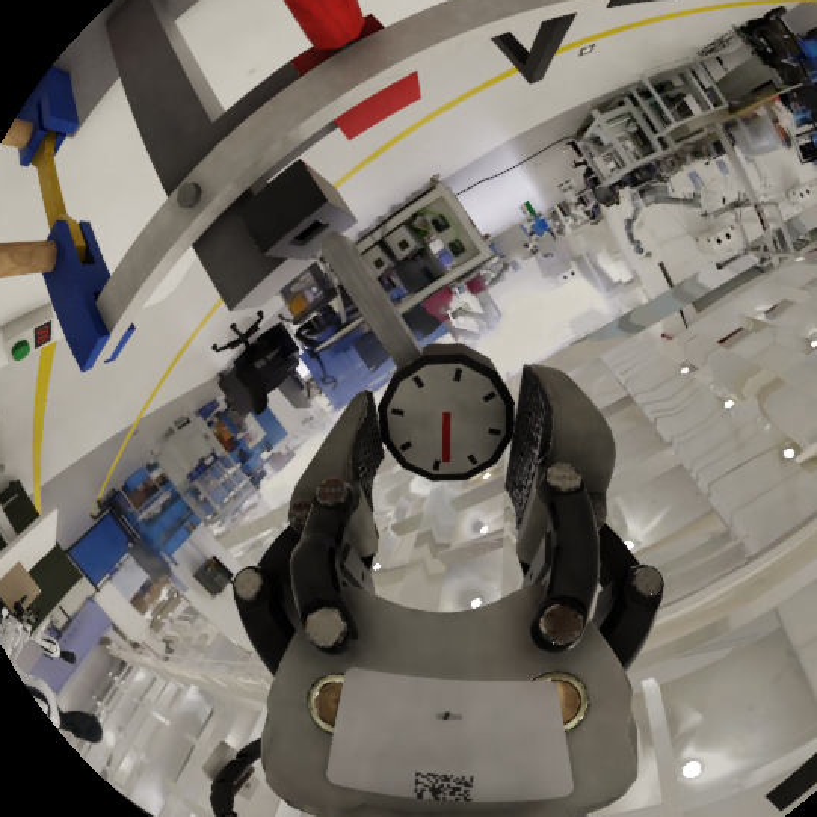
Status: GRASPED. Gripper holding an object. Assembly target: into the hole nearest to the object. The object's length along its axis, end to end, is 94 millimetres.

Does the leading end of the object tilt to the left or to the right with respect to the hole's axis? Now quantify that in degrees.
Right, 0.7 deg
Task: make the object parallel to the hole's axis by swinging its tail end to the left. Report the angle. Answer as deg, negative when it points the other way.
-0.7
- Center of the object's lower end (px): (329, 235)
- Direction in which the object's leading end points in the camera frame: [-0.53, -0.80, -0.28]
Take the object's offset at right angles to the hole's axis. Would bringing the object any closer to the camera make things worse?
Yes
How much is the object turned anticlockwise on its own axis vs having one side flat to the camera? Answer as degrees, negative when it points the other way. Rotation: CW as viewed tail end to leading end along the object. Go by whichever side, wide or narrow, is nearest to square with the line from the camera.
11.8
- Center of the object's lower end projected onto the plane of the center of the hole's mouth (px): (318, 217)
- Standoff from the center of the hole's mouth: 0.008 m
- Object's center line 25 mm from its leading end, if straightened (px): (370, 295)
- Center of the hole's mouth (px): (309, 233)
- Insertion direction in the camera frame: [-0.54, -0.80, -0.27]
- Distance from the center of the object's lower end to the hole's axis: 0.010 m
